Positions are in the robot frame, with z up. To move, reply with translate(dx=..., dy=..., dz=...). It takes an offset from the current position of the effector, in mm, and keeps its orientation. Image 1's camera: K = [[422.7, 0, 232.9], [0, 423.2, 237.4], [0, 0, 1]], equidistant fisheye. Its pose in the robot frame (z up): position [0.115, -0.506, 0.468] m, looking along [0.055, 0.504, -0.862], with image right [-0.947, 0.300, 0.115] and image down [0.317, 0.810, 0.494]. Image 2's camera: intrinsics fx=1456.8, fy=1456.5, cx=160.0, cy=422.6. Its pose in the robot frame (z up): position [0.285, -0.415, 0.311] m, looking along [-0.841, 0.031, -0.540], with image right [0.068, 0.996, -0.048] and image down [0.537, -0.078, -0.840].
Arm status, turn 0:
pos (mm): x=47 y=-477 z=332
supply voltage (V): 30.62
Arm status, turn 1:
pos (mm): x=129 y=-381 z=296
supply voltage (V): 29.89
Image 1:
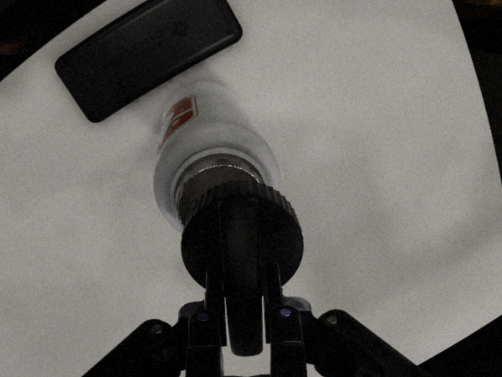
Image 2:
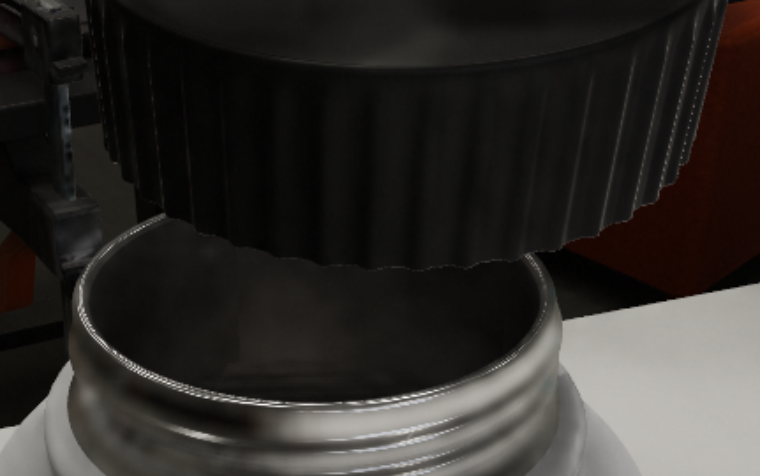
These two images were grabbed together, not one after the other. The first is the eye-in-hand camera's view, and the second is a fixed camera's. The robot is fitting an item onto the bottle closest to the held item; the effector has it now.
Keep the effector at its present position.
translate(dx=0, dy=0, dz=0)

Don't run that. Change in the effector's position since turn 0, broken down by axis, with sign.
x=82 y=96 z=-36
